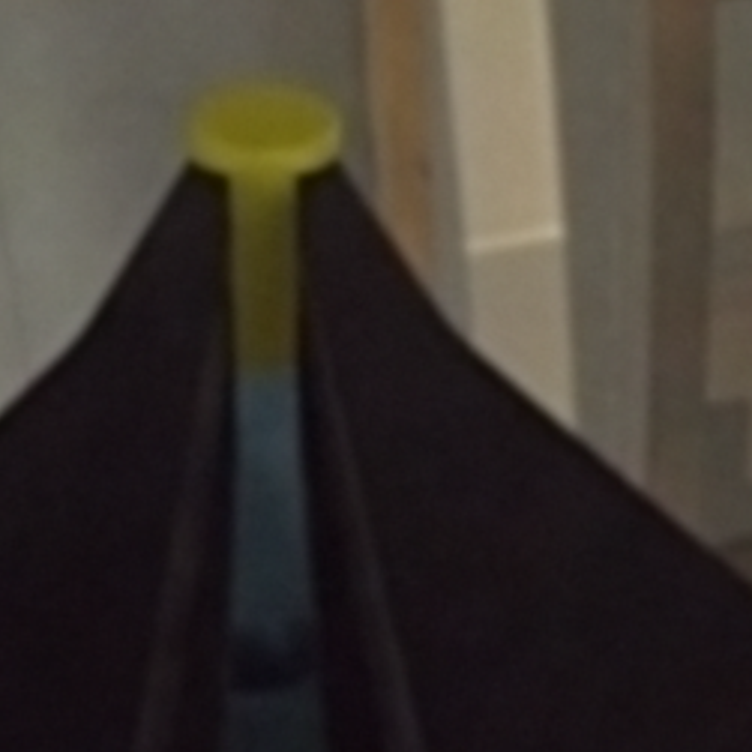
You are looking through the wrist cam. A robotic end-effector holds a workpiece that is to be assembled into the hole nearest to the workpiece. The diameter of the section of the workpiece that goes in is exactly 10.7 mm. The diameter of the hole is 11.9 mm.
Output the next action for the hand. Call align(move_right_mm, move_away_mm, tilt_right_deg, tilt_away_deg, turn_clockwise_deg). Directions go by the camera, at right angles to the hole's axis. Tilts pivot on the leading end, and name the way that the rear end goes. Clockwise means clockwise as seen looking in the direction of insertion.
align(-1.5, -8.6, -4, 10, 0)
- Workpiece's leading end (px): (257, 365)
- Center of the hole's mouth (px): (257, 650)
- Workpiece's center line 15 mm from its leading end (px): (260, 216)
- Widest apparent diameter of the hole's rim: 136 px
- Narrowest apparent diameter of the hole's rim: 84 px
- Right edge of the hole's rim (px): (326, 646)
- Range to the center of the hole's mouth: 13.0 cm
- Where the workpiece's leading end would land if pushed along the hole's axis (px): (271, 592)
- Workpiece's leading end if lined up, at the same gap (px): (241, 416)
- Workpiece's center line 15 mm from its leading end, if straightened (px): (247, 201)
